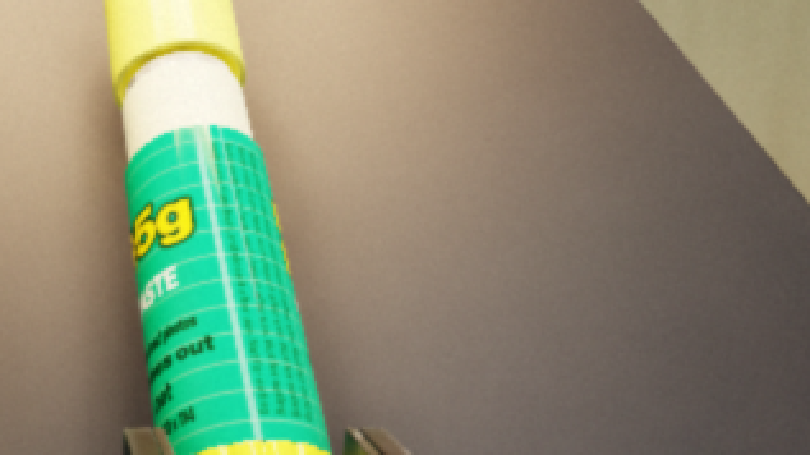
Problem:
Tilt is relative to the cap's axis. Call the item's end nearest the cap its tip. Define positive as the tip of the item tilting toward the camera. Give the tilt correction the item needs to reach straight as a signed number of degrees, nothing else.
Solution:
5
